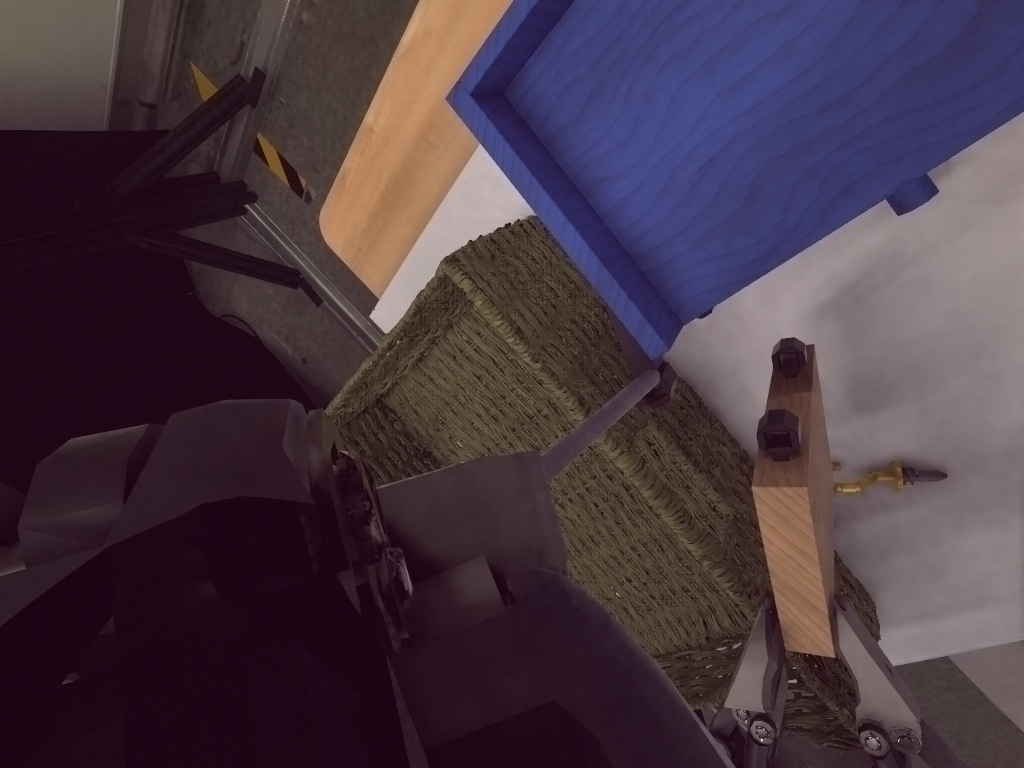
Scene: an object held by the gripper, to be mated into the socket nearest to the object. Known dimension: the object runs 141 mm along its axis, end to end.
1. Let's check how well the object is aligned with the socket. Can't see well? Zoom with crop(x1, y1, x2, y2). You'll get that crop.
crop(580, 320, 710, 450)
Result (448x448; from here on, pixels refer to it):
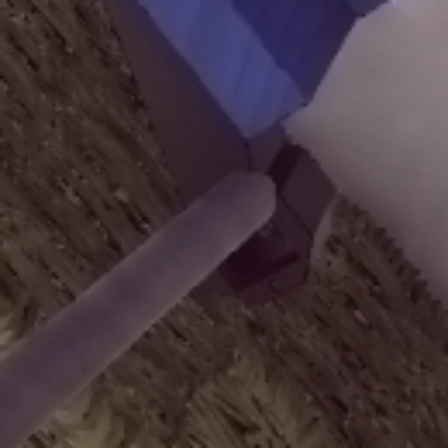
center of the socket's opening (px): (244, 245)
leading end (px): (259, 186)
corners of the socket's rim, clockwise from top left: (195, 233), (251, 201), (294, 257), (237, 287)
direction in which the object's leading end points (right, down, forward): [0.55, -0.31, 0.78]
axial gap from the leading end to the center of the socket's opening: 3.2 mm
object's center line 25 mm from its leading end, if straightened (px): (193, 302)
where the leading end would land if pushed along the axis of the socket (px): (267, 173)

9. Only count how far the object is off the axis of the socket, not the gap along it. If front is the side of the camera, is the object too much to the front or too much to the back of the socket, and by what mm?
Too much to the front, 9.0 mm.

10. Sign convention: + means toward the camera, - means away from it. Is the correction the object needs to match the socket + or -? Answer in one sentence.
The correction is -.

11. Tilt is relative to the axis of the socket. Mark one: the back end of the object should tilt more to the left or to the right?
right

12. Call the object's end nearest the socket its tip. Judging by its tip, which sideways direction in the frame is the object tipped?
Right

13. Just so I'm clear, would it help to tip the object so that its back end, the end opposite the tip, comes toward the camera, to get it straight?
No
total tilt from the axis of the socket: 10°
